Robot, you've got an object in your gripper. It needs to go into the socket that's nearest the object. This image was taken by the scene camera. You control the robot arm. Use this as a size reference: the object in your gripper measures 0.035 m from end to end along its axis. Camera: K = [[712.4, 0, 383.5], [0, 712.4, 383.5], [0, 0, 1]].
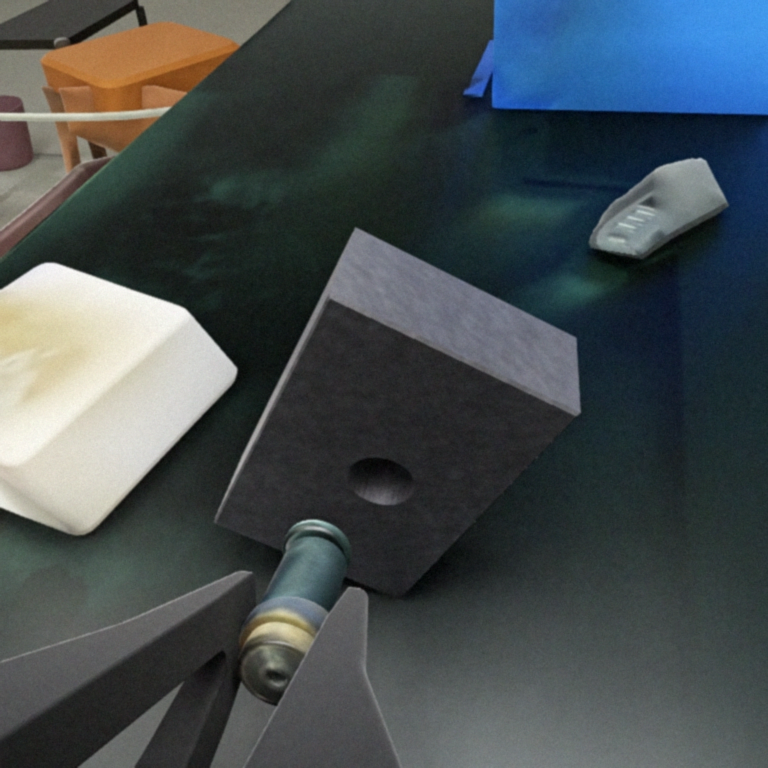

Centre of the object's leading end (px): (318, 547)
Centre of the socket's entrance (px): (380, 482)
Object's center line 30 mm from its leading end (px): (275, 655)
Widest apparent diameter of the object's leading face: 68 px
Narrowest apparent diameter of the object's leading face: 54 px
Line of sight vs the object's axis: 40.2°
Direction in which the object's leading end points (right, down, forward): [0.16, -0.41, 0.90]
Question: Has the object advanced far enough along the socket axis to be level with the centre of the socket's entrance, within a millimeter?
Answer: No
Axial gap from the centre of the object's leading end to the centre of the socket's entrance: 22 mm
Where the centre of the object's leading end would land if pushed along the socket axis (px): (340, 468)
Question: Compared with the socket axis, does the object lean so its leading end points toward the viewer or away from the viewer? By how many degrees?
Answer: Away, 15.9°
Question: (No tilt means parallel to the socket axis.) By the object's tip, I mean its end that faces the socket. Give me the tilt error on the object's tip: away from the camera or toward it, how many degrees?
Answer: Away from the camera, 15.9°
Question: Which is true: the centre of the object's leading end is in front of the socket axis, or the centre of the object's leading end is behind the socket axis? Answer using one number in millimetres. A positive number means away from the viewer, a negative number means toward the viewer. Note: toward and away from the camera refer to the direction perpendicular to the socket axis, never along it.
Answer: -1
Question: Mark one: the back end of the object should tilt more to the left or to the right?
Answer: right
